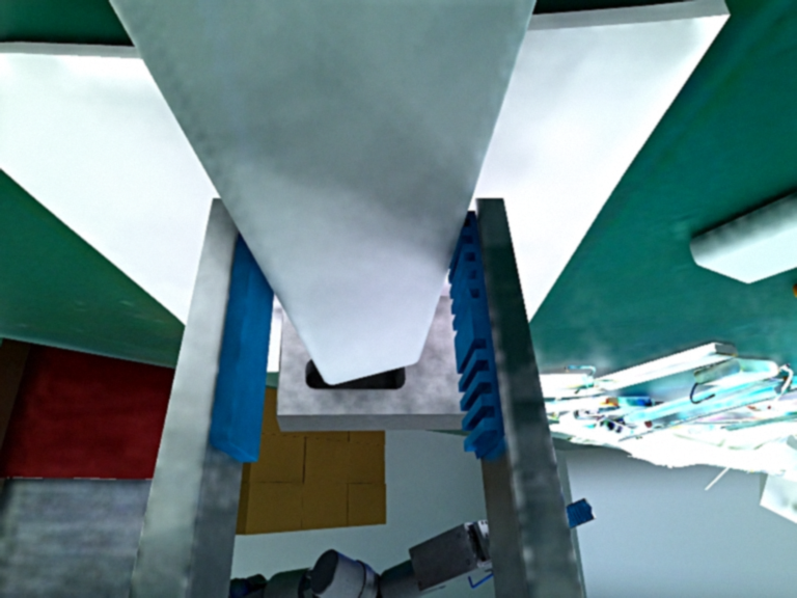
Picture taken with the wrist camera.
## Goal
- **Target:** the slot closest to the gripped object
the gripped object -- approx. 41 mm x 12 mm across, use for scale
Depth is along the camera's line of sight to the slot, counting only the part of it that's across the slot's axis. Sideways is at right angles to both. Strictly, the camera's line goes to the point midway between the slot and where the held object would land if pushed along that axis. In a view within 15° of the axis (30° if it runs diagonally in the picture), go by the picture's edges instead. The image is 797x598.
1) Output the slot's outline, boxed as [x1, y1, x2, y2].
[304, 357, 405, 389]
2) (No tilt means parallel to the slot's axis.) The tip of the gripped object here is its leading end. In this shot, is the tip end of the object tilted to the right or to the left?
It's tilted to the right.
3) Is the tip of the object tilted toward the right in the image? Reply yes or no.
yes
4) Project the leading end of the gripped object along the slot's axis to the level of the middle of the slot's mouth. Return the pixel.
[368, 365]
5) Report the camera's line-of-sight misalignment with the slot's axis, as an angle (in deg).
15°
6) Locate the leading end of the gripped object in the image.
[370, 360]
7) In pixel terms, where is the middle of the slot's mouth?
[356, 373]
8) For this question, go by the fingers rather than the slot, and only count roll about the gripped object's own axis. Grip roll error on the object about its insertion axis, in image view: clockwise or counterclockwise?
counterclockwise
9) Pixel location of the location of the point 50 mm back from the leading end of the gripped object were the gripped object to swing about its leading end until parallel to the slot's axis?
[390, 317]
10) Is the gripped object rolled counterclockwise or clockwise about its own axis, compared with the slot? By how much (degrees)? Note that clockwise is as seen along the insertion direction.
counterclockwise, 13°
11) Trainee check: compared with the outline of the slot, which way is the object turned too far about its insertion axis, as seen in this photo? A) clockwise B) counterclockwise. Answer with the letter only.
B
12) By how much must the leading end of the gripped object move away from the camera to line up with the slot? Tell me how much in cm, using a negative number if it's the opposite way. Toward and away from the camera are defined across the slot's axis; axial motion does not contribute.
-0.52
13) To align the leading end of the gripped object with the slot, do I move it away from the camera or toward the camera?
toward
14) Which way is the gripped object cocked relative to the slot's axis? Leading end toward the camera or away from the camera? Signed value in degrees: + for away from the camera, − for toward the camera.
+5
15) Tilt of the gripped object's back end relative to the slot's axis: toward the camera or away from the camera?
toward
